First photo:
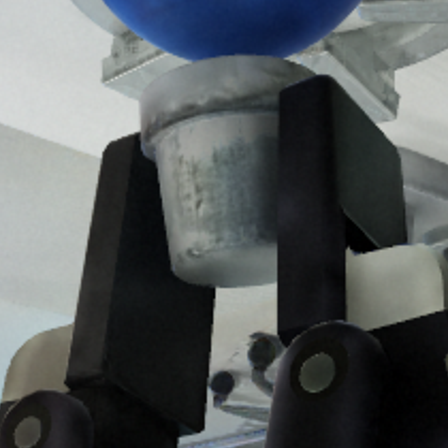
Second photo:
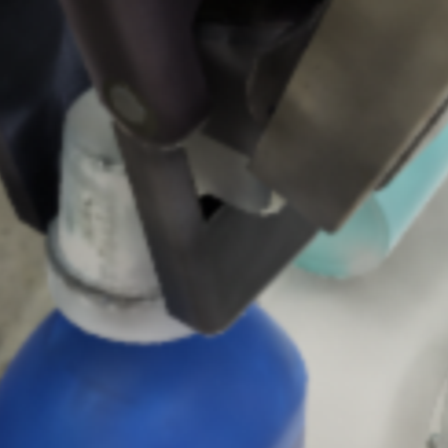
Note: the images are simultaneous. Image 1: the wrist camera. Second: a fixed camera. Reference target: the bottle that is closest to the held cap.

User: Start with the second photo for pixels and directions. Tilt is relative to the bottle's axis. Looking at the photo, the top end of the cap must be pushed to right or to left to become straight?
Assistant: right
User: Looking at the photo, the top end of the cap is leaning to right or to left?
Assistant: left
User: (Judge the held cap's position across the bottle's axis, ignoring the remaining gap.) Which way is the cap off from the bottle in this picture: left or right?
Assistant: right
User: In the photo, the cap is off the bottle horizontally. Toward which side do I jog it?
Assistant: The left side
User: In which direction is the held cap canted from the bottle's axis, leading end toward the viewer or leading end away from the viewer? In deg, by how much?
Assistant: 8.5° toward
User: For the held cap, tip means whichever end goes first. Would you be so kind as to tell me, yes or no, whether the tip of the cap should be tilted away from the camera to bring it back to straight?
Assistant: Yes
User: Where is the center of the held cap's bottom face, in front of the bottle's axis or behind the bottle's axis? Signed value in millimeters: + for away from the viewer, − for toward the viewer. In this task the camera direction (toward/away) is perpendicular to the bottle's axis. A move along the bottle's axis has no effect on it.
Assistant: +6
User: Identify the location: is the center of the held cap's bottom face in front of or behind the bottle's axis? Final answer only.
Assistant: behind
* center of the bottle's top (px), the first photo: (200, 38)
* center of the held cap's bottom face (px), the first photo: (232, 97)
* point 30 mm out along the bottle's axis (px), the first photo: (179, 246)
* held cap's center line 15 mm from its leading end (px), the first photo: (240, 200)
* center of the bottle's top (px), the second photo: (131, 344)
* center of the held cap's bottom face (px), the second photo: (146, 276)
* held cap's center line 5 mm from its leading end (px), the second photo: (146, 246)
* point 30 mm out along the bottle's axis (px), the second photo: (134, 182)
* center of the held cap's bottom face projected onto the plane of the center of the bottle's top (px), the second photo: (145, 311)
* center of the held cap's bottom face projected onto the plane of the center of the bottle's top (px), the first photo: (235, 52)
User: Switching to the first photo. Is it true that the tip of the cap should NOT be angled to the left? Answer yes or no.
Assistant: yes
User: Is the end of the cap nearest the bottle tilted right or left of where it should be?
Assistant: left
